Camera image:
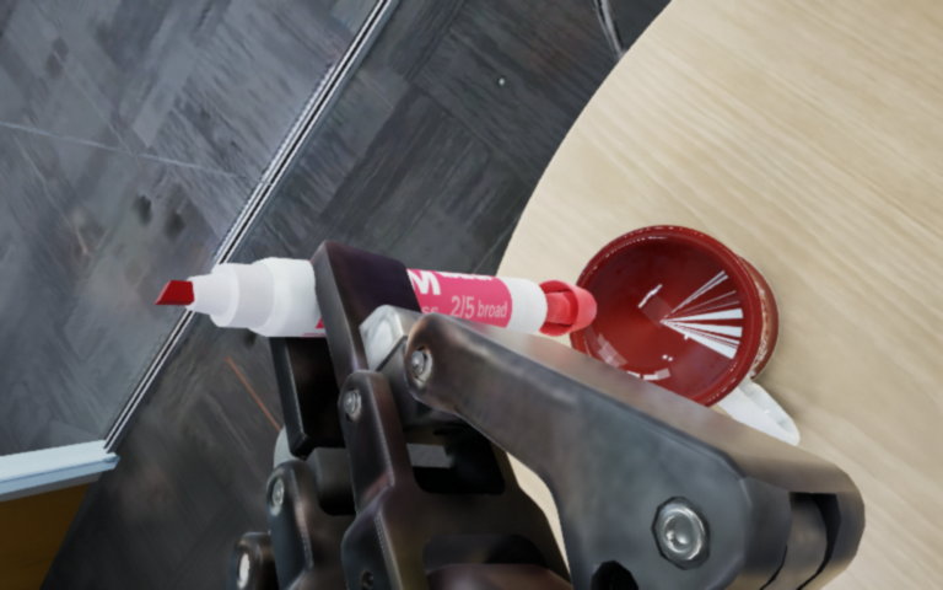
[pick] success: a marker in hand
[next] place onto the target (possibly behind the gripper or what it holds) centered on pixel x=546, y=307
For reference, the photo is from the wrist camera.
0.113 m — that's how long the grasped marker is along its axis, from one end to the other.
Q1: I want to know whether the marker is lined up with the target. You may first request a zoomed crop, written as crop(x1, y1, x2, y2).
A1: crop(450, 230, 580, 360)
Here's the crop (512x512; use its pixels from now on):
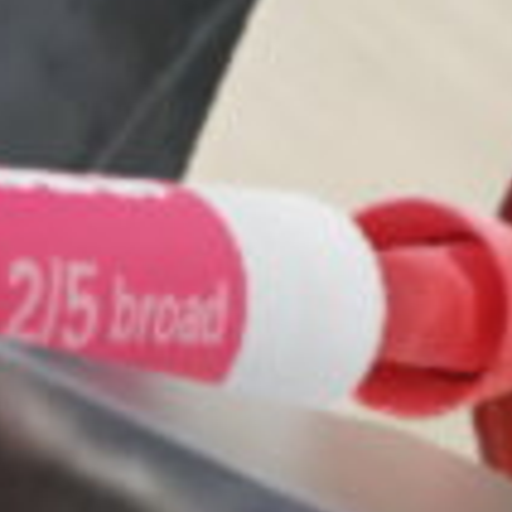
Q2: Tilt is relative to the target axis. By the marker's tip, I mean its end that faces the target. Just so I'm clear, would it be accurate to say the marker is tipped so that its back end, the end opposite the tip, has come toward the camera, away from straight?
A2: No
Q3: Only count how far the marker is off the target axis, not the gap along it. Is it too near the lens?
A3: No
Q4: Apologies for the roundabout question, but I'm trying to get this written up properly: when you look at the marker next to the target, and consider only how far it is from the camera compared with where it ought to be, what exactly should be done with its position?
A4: Move it closer to the camera
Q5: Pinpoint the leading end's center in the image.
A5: (294,308)
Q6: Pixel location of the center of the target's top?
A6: (383,306)
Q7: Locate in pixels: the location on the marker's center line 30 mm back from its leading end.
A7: (38,296)
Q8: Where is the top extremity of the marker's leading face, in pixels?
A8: (298,194)
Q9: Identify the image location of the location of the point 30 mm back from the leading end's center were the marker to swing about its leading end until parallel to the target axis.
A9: (111,302)
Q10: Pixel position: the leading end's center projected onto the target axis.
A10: (333,304)
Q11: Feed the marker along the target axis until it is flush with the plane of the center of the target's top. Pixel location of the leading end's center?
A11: (345,309)
